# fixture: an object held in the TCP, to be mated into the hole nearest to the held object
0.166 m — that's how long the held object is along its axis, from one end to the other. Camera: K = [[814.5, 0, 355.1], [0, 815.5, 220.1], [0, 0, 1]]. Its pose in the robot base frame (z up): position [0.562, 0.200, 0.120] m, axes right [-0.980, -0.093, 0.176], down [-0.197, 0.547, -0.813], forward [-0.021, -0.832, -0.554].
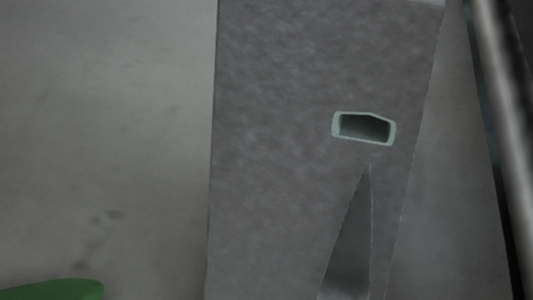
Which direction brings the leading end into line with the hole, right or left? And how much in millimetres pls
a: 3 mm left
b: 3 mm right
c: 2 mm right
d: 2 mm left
d

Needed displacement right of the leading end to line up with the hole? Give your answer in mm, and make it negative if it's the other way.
-2

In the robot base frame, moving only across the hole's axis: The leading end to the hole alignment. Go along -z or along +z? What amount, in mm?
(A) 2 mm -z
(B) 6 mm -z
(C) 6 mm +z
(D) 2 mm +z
B

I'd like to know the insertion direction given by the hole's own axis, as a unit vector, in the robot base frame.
[0.00, -1.00, 0.00]

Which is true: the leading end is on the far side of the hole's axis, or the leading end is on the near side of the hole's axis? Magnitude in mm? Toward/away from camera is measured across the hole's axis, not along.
near side, 6 mm

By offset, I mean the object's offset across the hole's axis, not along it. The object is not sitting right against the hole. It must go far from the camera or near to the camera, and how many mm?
Far from the camera, by 6 mm.

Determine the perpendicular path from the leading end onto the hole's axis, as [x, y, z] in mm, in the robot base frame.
[1.4, 0.0, -6.0]

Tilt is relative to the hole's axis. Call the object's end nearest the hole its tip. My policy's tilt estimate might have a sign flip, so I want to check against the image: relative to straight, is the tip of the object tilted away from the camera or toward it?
The tip is tilted toward the camera.

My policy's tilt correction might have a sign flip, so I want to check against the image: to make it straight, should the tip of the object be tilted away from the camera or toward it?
The tip should be tilted away from the camera.
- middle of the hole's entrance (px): [364, 126]
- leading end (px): [368, 159]
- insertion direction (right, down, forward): [0.09, -0.55, 0.83]
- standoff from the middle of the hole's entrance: 21 mm
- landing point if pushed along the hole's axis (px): [378, 96]
